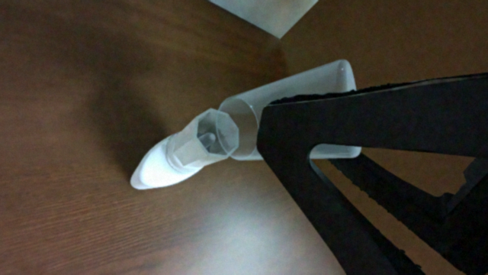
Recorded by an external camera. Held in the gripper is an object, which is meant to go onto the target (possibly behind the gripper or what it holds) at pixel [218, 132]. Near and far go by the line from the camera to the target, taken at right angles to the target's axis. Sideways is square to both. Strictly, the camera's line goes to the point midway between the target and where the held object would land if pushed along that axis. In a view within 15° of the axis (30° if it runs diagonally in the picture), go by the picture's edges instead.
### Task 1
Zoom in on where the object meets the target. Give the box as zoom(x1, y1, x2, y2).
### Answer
zoom(160, 80, 290, 210)
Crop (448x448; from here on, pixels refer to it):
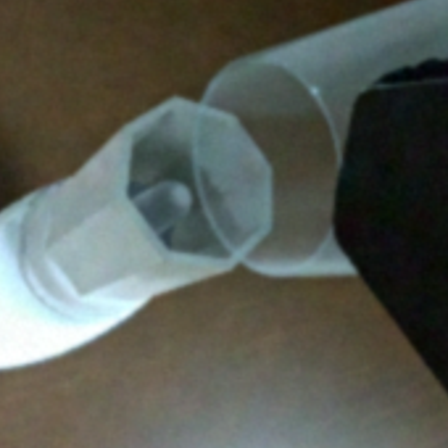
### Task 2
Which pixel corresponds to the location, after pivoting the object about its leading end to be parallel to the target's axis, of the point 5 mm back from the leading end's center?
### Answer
x=300, y=153
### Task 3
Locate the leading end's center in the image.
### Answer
x=278, y=165
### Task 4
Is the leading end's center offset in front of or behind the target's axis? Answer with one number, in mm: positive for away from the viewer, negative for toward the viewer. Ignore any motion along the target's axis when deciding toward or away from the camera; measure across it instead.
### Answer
8
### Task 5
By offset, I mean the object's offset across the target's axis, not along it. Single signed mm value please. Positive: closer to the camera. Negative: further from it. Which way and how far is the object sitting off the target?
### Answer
-8
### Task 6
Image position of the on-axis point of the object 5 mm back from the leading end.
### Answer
x=305, y=160
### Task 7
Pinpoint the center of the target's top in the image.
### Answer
x=202, y=181
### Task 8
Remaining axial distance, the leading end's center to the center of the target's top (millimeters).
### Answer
6 mm
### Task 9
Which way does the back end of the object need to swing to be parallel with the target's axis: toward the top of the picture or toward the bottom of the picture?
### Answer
Up
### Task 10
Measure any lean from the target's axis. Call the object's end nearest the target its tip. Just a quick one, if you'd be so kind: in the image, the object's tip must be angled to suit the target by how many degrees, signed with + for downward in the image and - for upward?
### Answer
+14°
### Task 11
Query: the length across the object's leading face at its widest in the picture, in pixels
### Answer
222 px
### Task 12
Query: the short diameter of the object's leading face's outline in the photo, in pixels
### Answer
148 px
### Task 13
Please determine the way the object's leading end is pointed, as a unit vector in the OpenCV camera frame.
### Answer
[-0.75, 0.09, 0.65]
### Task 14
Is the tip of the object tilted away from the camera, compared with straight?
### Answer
No
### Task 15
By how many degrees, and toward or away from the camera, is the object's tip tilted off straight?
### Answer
5 degrees, toward the camera.
